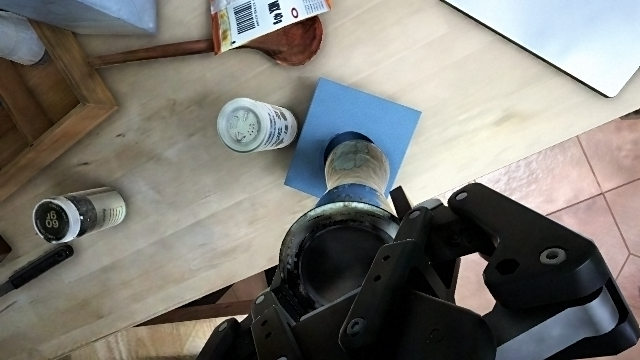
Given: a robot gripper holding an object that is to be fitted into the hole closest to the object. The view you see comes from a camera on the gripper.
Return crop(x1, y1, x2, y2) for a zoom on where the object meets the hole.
crop(250, 70, 490, 310)
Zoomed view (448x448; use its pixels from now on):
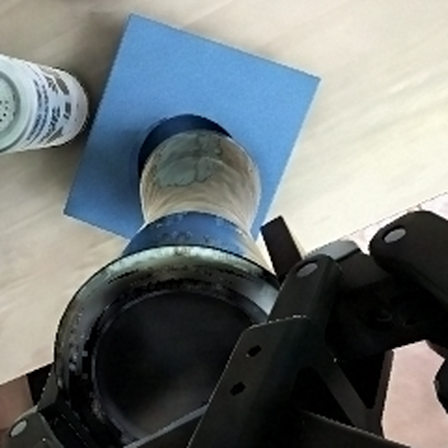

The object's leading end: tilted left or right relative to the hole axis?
Left

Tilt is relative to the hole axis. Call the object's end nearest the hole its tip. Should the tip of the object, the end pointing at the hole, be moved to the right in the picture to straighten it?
Yes

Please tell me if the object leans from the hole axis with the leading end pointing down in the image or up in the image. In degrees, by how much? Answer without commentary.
7 degrees up

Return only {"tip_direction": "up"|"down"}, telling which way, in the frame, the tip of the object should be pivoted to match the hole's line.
{"tip_direction": "down"}

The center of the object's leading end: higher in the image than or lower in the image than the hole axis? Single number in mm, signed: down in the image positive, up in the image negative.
7.2

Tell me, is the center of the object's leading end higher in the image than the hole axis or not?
No

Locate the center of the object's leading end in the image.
(200, 188)

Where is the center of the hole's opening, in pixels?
(184, 171)

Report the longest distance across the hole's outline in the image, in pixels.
116

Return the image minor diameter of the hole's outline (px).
113

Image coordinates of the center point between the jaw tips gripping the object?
(186, 300)

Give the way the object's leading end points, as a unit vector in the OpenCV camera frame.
[0.11, -0.26, 0.96]

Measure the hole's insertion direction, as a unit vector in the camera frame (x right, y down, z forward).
[0.17, -0.14, 0.98]

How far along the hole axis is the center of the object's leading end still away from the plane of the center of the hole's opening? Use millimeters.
Hard to tell when looking along the axis: about 9 to 46 mm. A look from the side would settle it.

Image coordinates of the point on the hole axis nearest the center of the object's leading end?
(182, 174)

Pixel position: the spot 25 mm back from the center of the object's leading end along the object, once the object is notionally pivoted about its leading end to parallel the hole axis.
(196, 194)

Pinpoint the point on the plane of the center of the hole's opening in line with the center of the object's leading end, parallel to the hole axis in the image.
(202, 184)
